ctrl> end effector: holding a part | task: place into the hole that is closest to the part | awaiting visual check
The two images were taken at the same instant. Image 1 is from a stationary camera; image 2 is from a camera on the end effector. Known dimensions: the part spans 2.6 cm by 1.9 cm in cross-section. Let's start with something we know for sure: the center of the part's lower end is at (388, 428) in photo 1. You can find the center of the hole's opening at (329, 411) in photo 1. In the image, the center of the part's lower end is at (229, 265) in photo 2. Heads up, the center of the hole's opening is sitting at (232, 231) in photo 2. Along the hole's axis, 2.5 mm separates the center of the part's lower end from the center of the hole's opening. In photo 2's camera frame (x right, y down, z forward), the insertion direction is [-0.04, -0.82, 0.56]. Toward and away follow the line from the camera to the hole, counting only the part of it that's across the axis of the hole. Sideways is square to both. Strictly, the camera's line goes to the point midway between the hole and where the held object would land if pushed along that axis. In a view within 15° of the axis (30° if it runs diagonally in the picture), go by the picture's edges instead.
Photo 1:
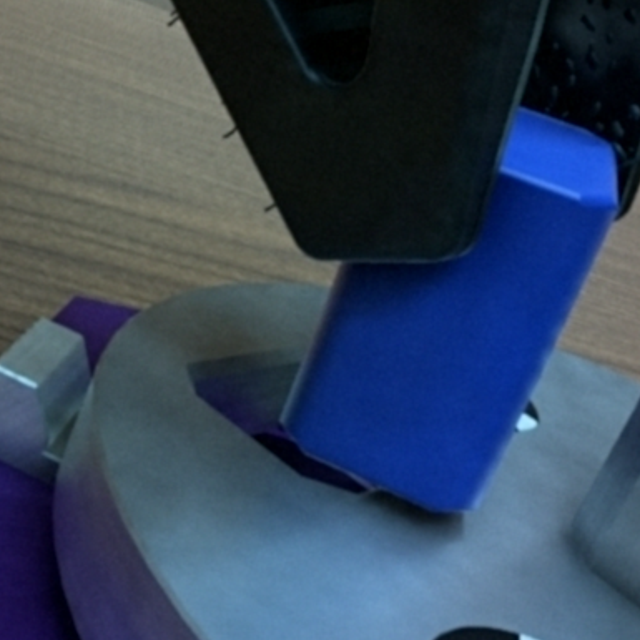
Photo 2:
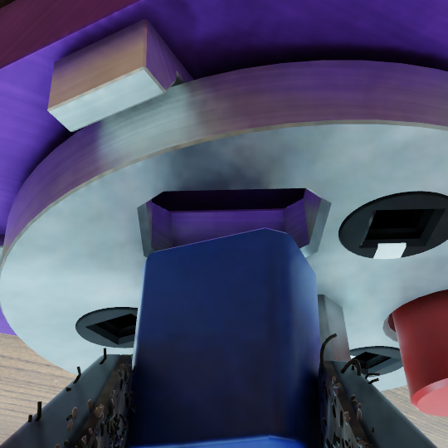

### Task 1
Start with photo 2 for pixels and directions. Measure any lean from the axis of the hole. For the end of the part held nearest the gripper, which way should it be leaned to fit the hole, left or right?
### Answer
right

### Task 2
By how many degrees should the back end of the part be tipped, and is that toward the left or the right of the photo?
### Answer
4°, toward the right.

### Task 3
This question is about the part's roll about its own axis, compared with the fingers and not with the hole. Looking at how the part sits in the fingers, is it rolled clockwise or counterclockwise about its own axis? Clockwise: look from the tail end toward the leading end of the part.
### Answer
Counterclockwise

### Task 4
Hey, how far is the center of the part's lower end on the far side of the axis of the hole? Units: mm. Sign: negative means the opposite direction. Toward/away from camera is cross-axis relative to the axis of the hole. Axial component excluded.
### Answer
7

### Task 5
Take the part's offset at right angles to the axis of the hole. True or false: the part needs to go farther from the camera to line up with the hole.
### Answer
False

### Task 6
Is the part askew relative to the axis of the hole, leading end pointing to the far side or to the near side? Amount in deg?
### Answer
1° to the far side

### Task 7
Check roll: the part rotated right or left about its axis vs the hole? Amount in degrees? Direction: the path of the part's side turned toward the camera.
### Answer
25° left

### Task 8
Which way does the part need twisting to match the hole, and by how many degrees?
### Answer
Clockwise, 25°

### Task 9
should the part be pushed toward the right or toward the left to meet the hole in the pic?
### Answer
toward the right

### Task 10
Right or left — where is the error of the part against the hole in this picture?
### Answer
Left
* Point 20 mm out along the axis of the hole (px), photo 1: (407, 240)
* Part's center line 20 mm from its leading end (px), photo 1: (464, 250)
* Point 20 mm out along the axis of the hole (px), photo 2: (240, 347)
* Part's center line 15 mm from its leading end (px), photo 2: (227, 349)
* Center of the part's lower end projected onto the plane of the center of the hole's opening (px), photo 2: (228, 252)
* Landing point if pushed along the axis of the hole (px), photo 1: (378, 449)

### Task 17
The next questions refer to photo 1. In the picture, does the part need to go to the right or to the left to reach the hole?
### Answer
It needs to go to the left.

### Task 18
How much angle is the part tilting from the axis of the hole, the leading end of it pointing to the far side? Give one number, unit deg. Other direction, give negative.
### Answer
3
